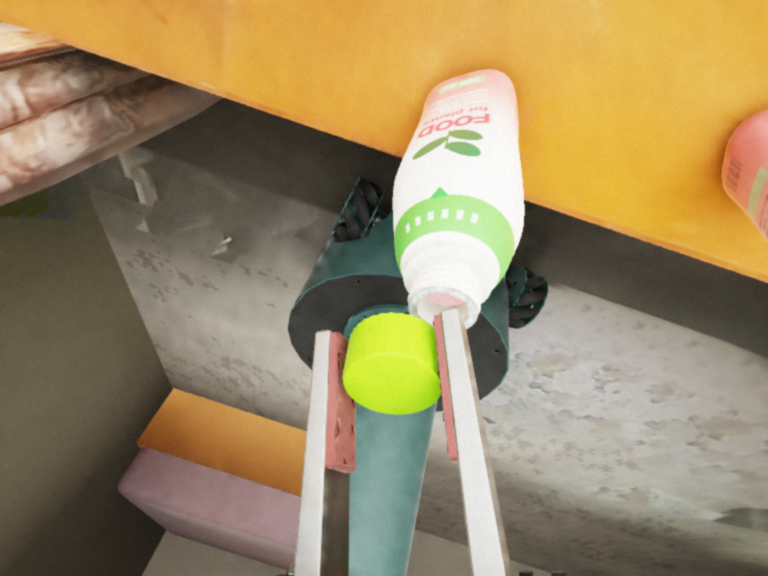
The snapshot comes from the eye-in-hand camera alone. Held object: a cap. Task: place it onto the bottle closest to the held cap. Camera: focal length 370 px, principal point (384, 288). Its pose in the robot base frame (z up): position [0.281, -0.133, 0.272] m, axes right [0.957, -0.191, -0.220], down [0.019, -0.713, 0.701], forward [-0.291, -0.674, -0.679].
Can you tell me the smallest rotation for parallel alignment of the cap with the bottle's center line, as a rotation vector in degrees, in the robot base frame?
[5, -8, 0]
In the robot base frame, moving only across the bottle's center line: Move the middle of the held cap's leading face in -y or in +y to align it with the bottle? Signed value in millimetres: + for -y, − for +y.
1.5
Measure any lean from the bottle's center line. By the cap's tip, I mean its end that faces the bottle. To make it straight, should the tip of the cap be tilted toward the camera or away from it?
The tip should be tilted 7° toward the camera.
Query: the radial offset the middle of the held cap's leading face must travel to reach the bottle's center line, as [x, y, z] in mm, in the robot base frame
[13.4, -1.5, 0.0]
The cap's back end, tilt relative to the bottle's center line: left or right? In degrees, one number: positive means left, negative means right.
-7
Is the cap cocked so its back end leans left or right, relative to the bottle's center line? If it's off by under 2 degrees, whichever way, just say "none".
Right
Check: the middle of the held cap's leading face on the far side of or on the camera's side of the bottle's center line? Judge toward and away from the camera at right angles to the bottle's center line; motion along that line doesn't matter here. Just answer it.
Far side
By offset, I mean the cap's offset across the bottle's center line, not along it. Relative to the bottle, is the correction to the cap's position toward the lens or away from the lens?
Toward the lens
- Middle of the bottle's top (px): (442, 311)
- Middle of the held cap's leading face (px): (395, 346)
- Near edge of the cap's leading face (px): (400, 312)
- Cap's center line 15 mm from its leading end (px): (392, 384)
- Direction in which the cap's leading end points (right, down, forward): [0.10, -0.63, 0.77]
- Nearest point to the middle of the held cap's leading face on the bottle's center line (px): (436, 352)
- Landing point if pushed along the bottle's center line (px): (405, 307)
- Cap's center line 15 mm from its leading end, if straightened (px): (386, 386)
